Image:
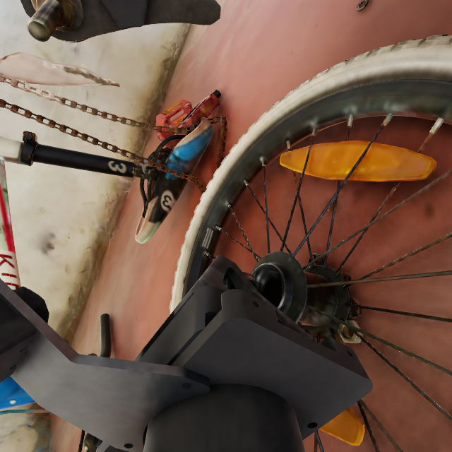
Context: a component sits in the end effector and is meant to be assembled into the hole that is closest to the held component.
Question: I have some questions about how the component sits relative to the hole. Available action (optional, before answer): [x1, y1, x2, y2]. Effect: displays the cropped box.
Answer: [190, 230, 300, 340]
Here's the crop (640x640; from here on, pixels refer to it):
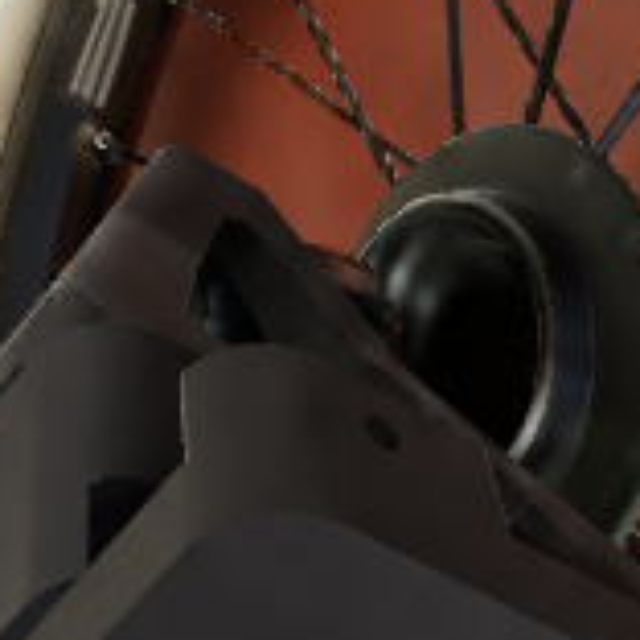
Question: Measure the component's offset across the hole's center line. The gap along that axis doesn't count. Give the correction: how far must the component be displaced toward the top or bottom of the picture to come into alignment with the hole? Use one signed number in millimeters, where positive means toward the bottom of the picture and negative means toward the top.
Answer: -1.8 mm
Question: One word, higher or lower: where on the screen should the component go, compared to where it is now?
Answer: higher
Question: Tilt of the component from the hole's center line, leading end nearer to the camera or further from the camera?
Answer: further
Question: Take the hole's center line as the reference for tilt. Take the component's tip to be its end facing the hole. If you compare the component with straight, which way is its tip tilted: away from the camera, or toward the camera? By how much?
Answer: Away from the camera, 6 degrees
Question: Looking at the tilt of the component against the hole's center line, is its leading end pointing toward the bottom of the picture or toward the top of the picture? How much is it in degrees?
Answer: 0°
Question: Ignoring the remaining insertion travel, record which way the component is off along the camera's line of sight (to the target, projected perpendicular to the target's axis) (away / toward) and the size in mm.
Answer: Away, 13.4 mm
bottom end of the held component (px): (337, 347)
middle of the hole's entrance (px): (428, 349)
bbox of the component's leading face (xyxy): [273, 255, 406, 441]
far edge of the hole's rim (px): (337, 332)
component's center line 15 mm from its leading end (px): (252, 331)
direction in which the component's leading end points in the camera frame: [0.73, 0.27, 0.63]
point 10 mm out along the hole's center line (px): (366, 337)
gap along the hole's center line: 0.29 cm
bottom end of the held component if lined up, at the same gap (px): (411, 346)
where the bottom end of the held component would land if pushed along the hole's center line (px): (354, 350)
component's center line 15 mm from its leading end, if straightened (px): (243, 329)
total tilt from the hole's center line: 6°
